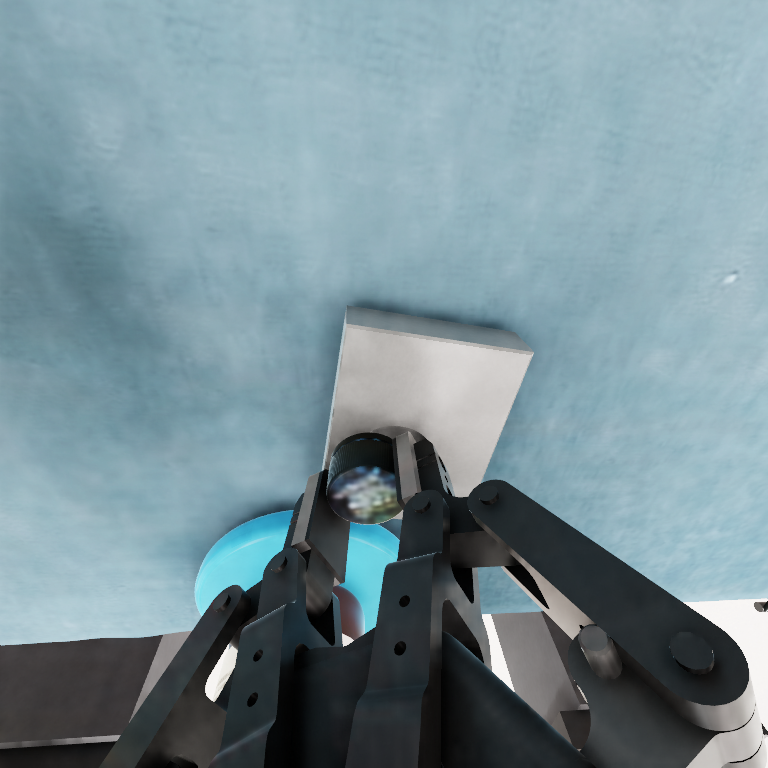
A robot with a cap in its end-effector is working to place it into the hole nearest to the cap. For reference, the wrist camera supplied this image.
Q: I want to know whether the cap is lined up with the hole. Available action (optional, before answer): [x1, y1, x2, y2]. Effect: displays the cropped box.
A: [230, 340, 480, 590]
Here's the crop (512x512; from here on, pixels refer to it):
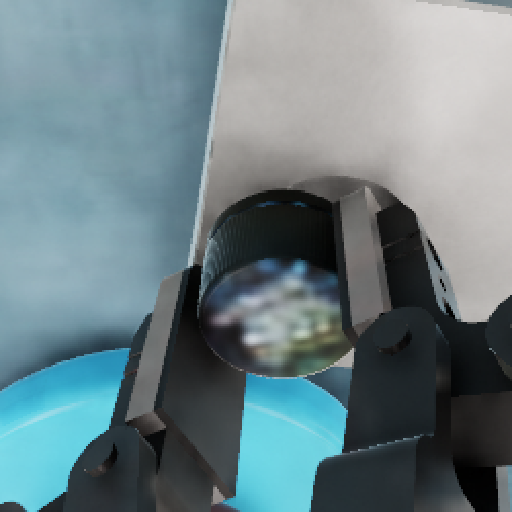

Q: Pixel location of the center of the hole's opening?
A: x=333, y=244

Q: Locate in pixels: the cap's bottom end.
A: x=283, y=250

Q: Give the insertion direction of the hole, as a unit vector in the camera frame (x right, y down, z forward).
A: [-0.07, -0.49, 0.87]

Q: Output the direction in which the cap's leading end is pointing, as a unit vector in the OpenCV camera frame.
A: [-0.06, -0.49, 0.87]

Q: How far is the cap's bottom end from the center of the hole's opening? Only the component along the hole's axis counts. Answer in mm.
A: 1 mm

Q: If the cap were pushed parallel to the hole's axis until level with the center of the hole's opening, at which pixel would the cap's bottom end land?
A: x=283, y=248
